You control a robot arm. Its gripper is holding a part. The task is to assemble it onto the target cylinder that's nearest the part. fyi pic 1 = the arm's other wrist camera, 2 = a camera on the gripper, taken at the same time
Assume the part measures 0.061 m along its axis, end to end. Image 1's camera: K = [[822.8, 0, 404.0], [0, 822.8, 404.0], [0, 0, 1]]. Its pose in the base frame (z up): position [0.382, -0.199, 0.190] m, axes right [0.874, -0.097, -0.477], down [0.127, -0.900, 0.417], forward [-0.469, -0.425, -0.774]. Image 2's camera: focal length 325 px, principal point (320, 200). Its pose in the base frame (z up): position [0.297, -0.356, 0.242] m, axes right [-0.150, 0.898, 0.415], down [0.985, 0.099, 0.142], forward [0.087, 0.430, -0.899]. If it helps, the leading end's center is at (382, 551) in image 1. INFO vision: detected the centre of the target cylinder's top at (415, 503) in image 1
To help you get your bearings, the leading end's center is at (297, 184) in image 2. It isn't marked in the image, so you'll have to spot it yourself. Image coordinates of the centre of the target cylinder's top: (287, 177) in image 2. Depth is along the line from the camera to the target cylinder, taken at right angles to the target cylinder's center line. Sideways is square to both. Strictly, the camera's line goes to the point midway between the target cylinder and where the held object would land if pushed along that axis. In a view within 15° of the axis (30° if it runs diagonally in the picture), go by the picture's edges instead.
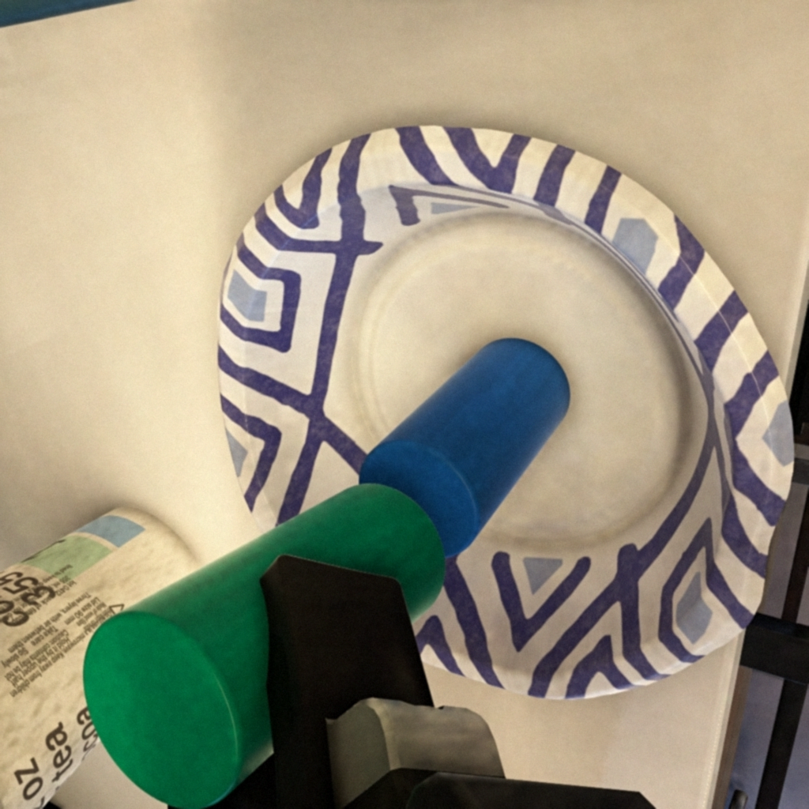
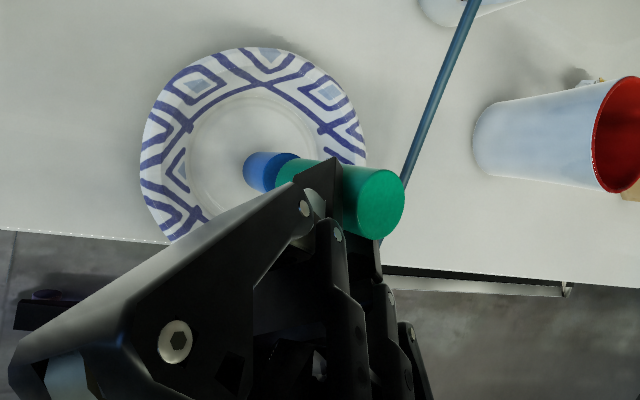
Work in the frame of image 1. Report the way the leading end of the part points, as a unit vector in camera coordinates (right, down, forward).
[0.47, -0.20, 0.86]
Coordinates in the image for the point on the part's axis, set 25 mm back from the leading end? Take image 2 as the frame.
(326, 191)
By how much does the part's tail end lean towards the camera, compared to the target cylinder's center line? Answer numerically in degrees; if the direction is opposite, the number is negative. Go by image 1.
11
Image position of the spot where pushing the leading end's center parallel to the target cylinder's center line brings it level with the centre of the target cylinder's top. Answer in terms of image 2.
(286, 181)
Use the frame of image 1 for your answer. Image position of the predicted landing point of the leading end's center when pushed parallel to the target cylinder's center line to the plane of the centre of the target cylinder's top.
(423, 505)
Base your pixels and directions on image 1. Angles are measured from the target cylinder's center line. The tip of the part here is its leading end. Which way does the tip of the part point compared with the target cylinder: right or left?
Right
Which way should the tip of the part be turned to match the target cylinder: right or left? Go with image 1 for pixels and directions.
Left
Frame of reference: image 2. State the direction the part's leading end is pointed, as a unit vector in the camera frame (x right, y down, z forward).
[-0.61, -0.17, 0.78]
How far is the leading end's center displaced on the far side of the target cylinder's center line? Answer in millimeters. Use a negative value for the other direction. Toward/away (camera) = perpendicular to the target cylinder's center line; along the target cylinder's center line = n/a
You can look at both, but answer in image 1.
-1
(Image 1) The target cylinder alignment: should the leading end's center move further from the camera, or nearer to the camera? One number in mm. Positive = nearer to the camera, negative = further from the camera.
-1
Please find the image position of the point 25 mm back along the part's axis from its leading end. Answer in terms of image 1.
(308, 604)
